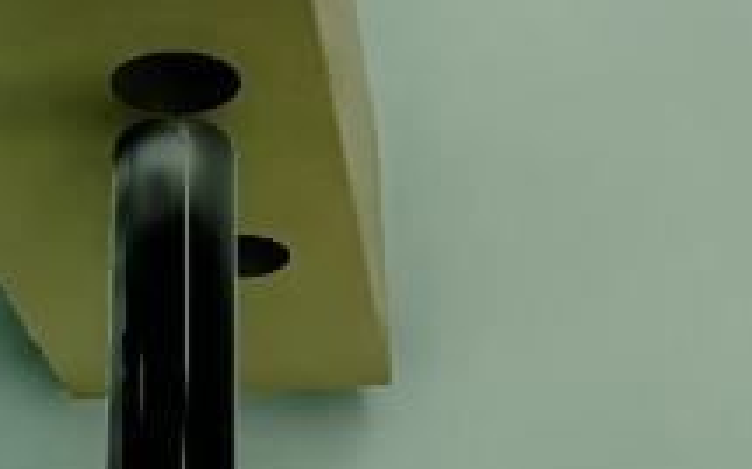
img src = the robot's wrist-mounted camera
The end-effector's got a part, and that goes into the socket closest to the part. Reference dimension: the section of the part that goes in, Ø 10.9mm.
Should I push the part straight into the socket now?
Not yet. Tilt the part's rear end 5° closer to the camera, pivoting on its leading end. Shift the part 1.8 mm closer to the camera. Then push it straight in.
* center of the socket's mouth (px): (175, 83)
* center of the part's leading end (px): (175, 133)
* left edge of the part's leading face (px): (115, 132)
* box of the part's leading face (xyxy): [115, 110, 234, 155]
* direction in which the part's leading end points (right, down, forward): [0.03, -0.90, 0.43]
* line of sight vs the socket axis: 61°
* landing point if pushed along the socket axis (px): (175, 92)
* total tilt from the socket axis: 5°
